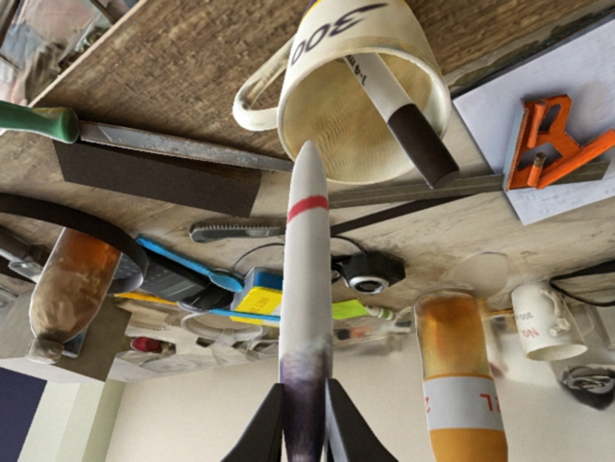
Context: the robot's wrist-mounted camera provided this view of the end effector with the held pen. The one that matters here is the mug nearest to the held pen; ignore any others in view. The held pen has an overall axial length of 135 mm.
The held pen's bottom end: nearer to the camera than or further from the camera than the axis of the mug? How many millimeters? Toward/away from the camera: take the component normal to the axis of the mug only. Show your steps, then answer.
Leading end at (309, 141), mug at (361, 127)
Gap along the axis ≈ 12.9 mm
Pushed straight in, it lands at (309, 123)
Its miss has a component of 8.0 px nearer to the camera
Scale that way ≈ 1.58 px/mm
Offset = 8.0 / 1.58 = 5.1 mm
Answer: Nearer, 5.1 mm
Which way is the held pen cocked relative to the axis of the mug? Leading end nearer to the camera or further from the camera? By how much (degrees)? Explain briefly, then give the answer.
If it were straight, the held pen would be seen about 43° from end-on
It's seen about 38° from end-on
Its back end leans 43 - 38 = 5° nearer to the camera, so its leading end points further from the camera
Answer: Further, 5°
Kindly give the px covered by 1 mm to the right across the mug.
2.0
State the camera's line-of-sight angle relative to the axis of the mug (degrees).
41°
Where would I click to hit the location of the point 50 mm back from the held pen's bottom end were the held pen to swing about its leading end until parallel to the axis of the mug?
(308, 228)
